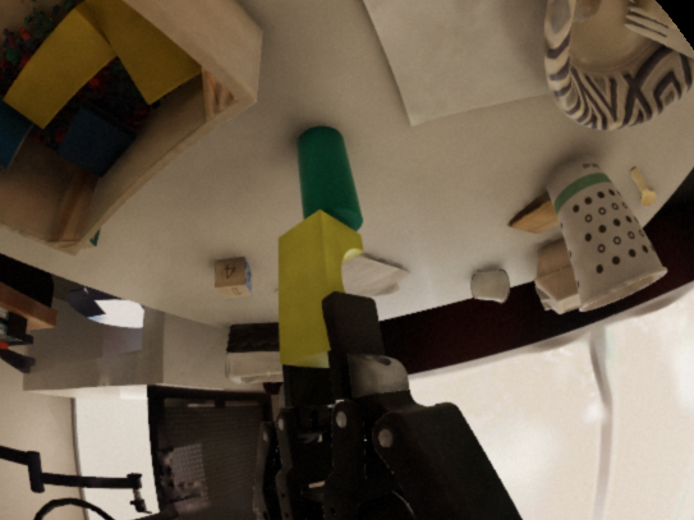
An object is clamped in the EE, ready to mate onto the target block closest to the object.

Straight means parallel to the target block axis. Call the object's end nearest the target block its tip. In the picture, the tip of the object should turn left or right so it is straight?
left
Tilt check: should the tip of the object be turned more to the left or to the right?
left
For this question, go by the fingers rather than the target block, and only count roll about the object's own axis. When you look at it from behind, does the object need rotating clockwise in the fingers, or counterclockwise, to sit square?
counterclockwise
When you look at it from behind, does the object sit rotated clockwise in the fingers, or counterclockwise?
clockwise
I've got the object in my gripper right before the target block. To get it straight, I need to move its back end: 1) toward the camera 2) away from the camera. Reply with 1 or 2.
2
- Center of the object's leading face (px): [319, 236]
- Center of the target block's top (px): [334, 225]
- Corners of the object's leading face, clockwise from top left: [277, 238], [320, 208], [361, 234], [319, 257]
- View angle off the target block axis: 57 degrees
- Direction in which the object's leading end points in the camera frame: [-0.08, -0.91, 0.42]
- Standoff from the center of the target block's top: 3 mm
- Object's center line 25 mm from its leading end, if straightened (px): [326, 283]
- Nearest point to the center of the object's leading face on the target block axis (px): [334, 231]
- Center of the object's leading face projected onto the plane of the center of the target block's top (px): [319, 230]
